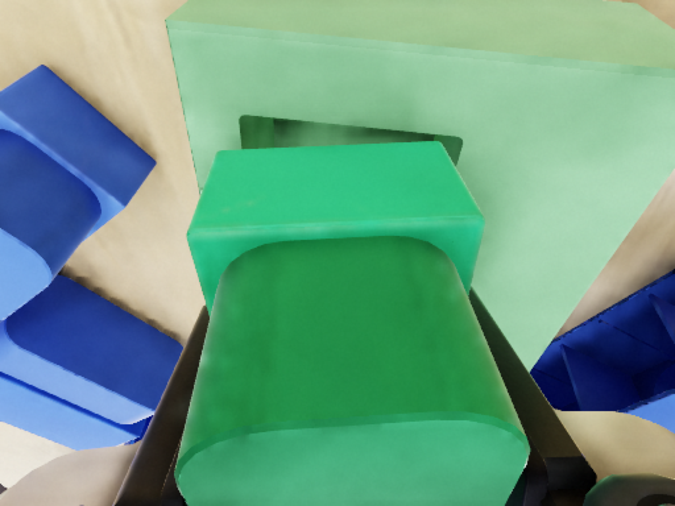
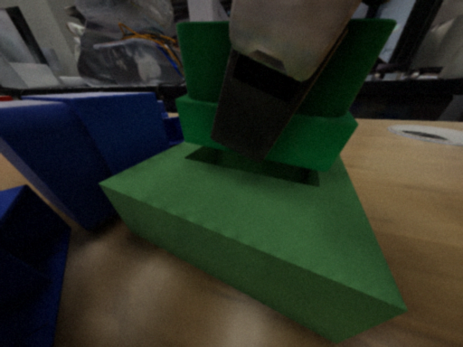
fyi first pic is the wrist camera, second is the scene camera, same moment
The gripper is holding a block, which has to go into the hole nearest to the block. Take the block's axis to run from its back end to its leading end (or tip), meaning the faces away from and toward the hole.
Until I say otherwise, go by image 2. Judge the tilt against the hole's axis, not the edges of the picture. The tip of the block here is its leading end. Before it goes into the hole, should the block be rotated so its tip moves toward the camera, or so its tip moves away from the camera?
It should be rotated so its tip moves toward the camera.
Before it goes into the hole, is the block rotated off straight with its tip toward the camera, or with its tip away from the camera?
It's rotated with its tip away from the camera.
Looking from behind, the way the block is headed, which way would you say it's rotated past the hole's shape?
Counterclockwise.
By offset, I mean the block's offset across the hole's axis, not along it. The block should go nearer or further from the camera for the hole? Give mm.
Further, 0.9 mm.
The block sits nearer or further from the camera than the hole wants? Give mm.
Nearer, 0.9 mm.
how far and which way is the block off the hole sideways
1.8 mm right
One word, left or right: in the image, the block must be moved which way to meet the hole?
left
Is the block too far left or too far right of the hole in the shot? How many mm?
Right, 1.8 mm
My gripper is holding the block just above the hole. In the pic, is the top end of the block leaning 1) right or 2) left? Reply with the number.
1
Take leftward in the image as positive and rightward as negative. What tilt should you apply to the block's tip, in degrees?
-4°
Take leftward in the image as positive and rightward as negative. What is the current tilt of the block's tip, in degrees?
4°
